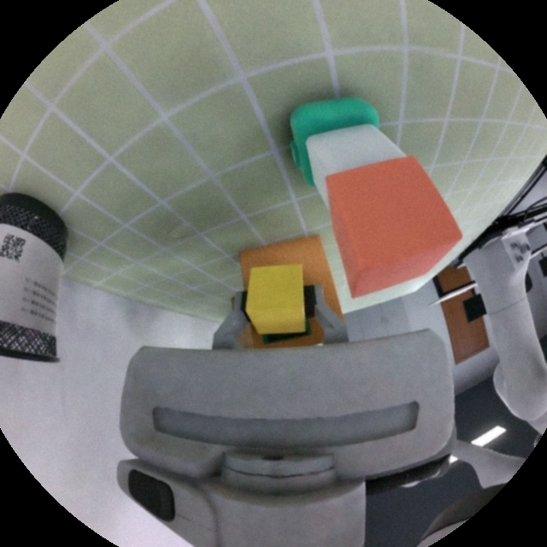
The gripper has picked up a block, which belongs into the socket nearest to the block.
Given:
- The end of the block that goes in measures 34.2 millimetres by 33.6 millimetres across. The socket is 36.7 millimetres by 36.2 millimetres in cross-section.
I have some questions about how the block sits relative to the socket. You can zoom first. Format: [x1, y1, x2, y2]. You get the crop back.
[230, 260, 330, 360]
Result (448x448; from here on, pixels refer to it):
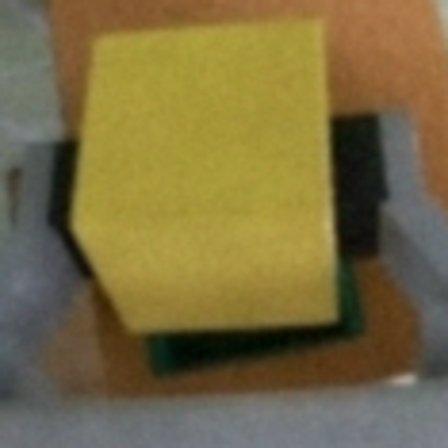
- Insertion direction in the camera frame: [0.10, 0.36, 0.93]
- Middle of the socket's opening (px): (239, 255)
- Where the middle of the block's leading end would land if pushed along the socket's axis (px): (239, 255)
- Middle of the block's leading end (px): (232, 237)
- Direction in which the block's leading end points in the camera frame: [0.15, 0.61, 0.78]
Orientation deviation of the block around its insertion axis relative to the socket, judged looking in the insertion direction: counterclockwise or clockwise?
clockwise
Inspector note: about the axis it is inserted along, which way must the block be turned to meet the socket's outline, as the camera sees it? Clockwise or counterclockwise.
counterclockwise
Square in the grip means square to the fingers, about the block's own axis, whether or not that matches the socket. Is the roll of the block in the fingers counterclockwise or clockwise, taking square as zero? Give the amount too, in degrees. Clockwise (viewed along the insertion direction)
Clockwise, 1°
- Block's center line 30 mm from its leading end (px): (208, 139)
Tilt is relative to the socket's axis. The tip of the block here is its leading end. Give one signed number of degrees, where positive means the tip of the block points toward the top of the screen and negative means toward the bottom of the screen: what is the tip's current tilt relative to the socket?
-17
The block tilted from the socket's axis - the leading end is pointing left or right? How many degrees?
Right, 3°
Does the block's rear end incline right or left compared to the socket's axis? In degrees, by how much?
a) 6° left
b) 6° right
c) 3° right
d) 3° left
d
